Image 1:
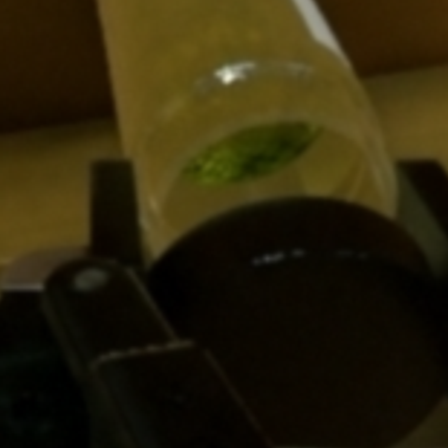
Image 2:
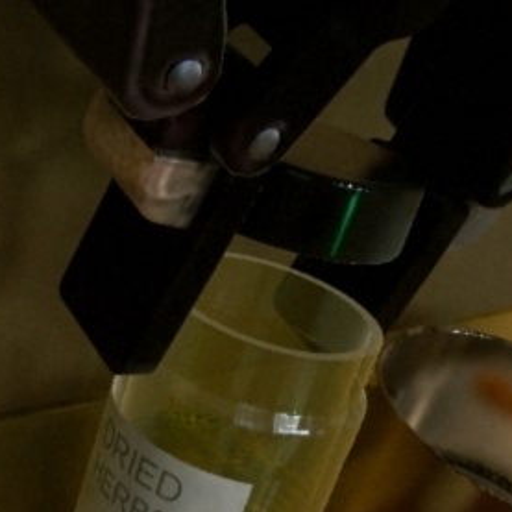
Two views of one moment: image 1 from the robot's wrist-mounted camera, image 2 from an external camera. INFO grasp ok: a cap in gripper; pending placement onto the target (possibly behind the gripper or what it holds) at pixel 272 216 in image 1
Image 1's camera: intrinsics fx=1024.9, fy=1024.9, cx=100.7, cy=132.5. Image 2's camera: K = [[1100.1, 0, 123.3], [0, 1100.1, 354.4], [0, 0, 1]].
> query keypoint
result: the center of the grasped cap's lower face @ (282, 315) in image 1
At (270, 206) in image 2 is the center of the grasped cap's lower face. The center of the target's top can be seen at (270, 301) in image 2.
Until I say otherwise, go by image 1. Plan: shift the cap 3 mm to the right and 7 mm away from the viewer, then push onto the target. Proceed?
No. That move goes the wrong way. Move the cap 3 mm to the right and 7 mm toward the viewer. Then slide it straight on.
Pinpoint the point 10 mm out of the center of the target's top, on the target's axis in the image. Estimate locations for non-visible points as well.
(287, 259)
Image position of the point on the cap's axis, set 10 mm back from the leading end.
(295, 366)
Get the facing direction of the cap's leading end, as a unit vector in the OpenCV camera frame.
[-0.04, -0.55, 0.83]
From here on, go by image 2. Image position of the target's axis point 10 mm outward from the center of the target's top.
(289, 245)
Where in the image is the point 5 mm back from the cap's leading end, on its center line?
(280, 177)
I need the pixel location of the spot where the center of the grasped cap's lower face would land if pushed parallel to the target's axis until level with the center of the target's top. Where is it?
(245, 280)
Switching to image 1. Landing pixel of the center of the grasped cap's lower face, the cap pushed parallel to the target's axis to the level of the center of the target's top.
(262, 255)
